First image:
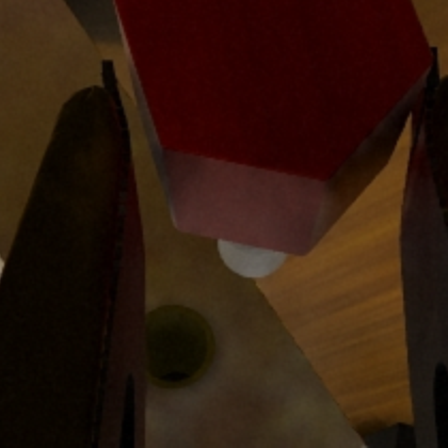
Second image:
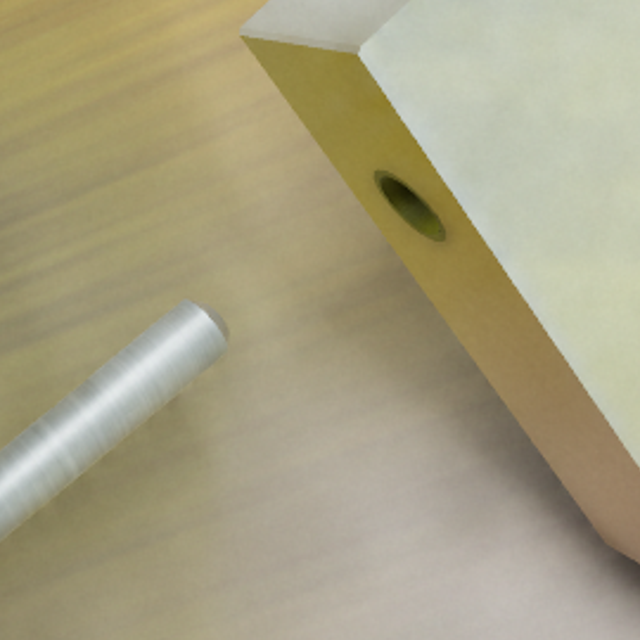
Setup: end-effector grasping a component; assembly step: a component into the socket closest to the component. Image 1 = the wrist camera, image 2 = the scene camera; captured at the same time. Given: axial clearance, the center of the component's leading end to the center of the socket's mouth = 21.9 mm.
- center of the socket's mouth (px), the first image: (172, 346)
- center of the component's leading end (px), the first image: (253, 244)
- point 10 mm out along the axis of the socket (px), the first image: (171, 324)
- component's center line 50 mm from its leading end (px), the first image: (263, 135)
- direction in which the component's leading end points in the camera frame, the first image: [-0.03, 0.32, 0.95]
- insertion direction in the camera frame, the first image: [-0.04, 0.45, 0.89]
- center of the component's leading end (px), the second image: (214, 318)
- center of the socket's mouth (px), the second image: (409, 206)
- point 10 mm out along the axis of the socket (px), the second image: (340, 270)
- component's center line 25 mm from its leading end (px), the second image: (49, 455)
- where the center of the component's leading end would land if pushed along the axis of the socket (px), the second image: (355, 187)
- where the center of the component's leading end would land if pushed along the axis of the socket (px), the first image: (248, 299)

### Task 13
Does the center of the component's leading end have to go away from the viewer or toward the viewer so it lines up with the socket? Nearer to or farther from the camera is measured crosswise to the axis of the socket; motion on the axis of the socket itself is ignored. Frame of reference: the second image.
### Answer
toward

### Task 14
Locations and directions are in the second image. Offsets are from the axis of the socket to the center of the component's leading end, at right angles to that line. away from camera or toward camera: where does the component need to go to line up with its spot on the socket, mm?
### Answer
toward camera, 10 mm

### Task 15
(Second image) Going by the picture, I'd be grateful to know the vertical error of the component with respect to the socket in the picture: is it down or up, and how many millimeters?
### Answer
Up, 6 mm

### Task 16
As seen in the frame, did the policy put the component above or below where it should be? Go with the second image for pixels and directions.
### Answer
Above

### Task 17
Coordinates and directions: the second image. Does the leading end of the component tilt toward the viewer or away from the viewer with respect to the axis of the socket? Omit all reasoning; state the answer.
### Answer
away

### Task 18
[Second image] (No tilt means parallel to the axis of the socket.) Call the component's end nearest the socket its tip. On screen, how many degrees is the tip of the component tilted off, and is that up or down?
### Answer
3°, down

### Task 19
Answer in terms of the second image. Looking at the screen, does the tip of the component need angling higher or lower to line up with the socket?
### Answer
Higher
